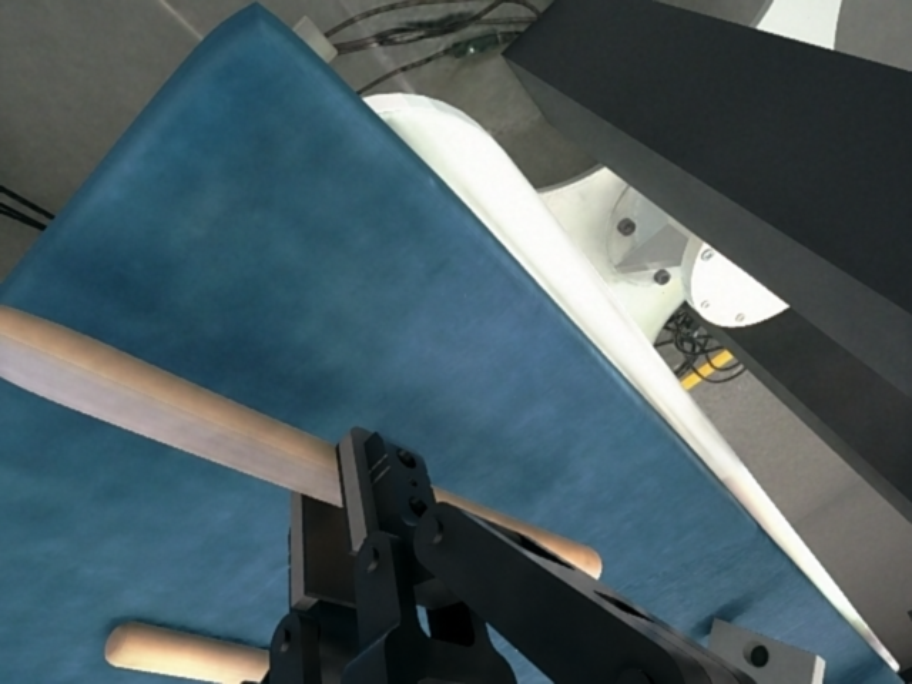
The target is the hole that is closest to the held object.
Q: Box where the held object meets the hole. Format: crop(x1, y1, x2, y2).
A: crop(550, 394, 840, 684)
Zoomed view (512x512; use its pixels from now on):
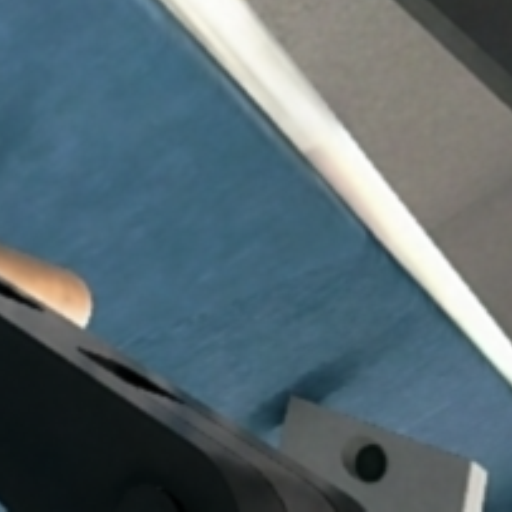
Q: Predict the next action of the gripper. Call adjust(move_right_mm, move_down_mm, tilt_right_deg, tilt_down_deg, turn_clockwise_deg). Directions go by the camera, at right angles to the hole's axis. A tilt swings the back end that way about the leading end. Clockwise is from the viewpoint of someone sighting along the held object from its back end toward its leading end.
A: adjust(3.0, -4.1, 8, 0, 0)
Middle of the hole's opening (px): [363, 459]
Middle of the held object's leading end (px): [71, 307]
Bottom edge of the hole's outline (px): [371, 483]
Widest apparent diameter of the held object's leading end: 58 px
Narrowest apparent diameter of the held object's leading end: 47 px
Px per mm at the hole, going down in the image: 3.1
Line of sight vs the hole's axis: 15 degrees
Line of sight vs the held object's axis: 36 degrees
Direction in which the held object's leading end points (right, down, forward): [0.70, 0.44, 0.56]
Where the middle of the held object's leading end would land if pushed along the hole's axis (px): [359, 472]
